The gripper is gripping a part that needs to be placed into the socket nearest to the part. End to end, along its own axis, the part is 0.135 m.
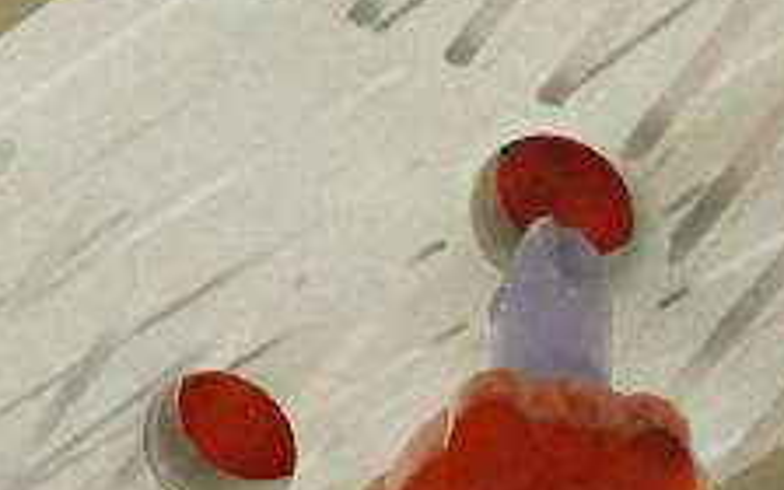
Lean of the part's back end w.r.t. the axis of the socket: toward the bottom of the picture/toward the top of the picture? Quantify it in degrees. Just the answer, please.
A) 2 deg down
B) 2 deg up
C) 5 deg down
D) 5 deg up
A
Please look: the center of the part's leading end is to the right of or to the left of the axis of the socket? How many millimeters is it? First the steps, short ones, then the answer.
Leading end at (551,242), socket at (550,214)
Gap along the axis ≈ 8.7 mm
Pushed straight in, it lands at (574,210)
Its miss has a component of 24.4 px to the right
Scale that way ≈ 11.0 px/mm
Offset = 24.4 / 11.0 = 2.2 mm
=> right, 2.2 mm
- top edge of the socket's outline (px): (549,134)
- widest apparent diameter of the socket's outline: 166 px
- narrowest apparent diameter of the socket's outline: 151 px
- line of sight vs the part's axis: 21 deg
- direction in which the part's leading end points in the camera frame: [-0.05, -0.28, 0.96]
